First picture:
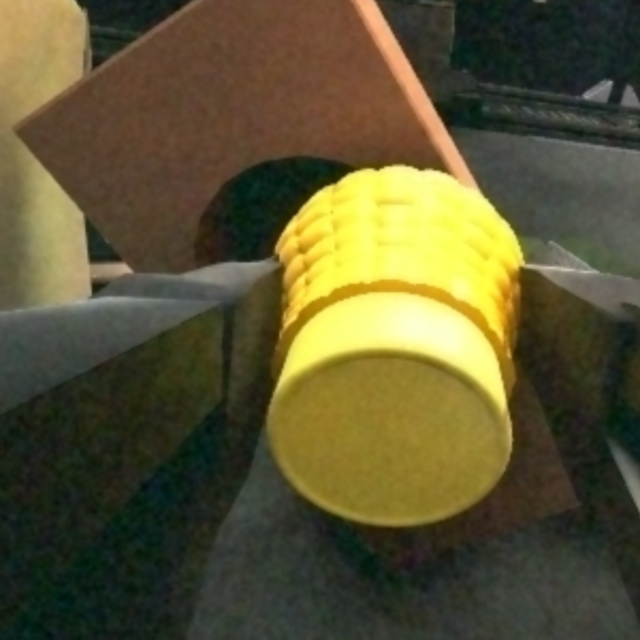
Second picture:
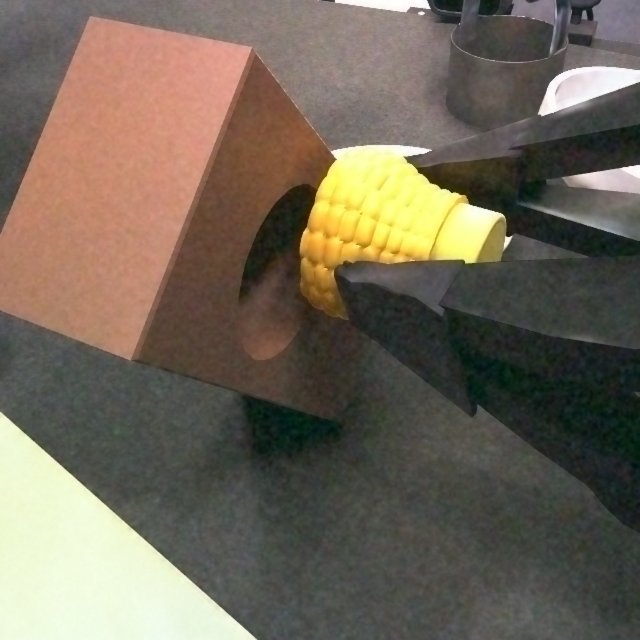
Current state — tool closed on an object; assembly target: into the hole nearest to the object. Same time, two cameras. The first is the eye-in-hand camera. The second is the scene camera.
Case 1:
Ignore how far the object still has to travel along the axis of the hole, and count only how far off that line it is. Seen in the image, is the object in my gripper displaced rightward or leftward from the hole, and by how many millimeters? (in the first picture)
Rightward, 15.1 mm
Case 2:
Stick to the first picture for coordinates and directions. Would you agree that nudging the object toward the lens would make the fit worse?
Yes
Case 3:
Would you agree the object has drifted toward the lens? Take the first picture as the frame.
Yes
